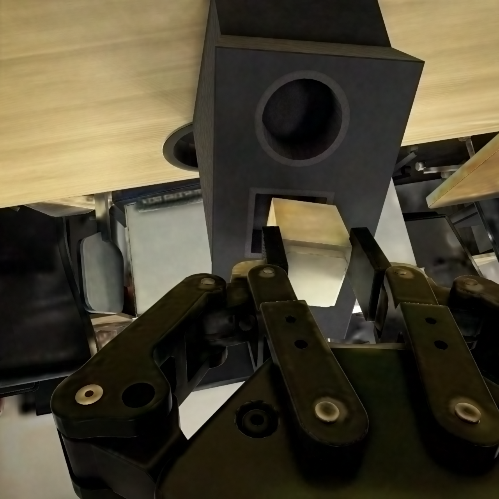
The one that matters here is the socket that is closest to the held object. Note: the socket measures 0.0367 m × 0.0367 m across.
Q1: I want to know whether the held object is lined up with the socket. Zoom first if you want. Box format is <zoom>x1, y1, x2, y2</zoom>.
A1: <zoom>210, 150, 390, 330</zoom>
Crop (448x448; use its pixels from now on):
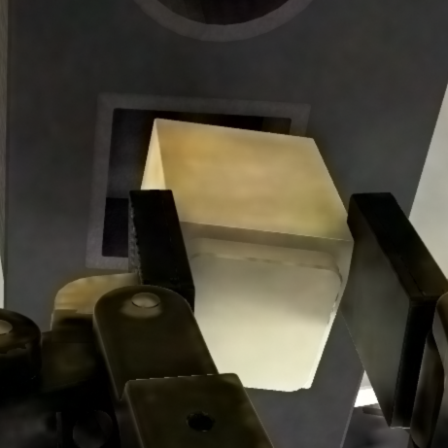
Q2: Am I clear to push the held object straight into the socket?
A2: No. Twist the held object 5 degrees anticlockwise, as seen from its tail end. Shift the held object 4.9 mm to the left and 3.2 mm further from the camera. Then guide it straight in.
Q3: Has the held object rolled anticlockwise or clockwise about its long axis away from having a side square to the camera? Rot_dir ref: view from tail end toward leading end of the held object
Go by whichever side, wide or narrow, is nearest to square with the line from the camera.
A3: Clockwise
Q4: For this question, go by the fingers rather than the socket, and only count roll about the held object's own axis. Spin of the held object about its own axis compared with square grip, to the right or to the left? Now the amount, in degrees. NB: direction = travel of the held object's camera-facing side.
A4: 8 degrees right
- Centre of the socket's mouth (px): [192, 190]
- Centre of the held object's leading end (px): [217, 197]
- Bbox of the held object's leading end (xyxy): [127, 117, 313, 270]
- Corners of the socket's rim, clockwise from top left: [113, 107], [292, 118], [263, 264], [101, 256]
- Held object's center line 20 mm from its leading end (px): [230, 251]
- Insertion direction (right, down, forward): [-0.01, -0.56, 0.83]
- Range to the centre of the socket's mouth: 21.0 cm
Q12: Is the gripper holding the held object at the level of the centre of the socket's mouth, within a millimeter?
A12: No
